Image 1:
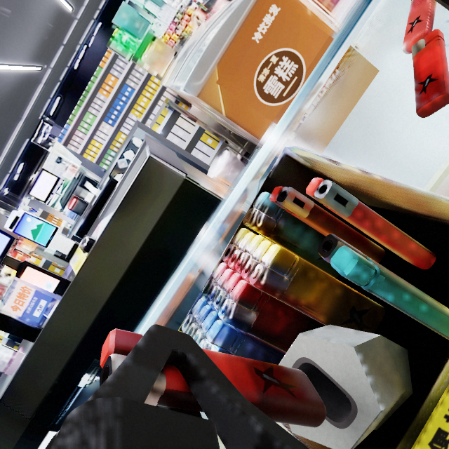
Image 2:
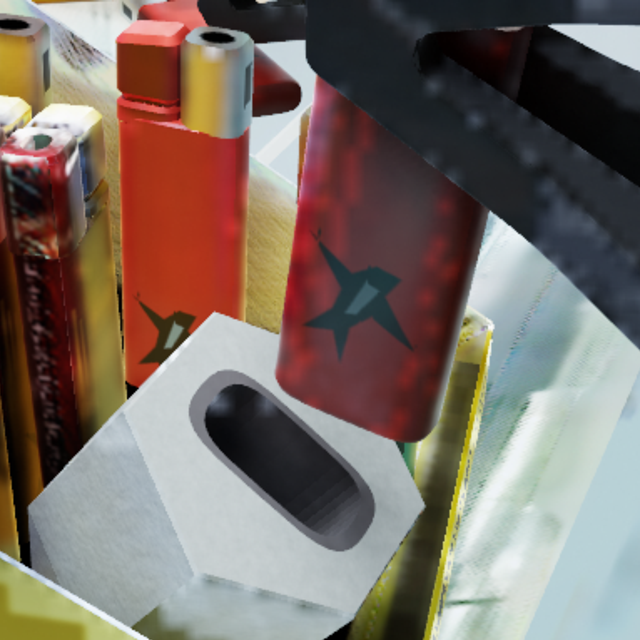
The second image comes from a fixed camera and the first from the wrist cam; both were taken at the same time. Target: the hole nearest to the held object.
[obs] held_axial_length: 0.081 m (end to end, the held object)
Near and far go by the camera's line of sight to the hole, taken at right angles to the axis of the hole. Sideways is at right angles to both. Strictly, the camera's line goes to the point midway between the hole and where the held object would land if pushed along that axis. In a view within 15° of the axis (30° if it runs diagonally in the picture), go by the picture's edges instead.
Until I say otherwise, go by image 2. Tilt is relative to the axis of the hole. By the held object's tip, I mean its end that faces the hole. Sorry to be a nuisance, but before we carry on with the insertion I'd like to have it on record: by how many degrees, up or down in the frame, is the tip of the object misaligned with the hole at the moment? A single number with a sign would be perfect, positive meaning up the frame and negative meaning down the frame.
-28°

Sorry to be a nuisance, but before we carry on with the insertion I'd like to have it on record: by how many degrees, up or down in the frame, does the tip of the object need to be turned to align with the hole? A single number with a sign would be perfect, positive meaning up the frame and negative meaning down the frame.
+28°

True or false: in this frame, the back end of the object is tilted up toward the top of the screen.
True

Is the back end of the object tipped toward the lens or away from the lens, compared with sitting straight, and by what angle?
Toward the lens, 5°

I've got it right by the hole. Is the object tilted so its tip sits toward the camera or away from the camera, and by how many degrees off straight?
Tip away from the camera, 5°

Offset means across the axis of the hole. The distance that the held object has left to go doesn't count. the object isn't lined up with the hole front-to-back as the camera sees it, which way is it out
back, away from the camera
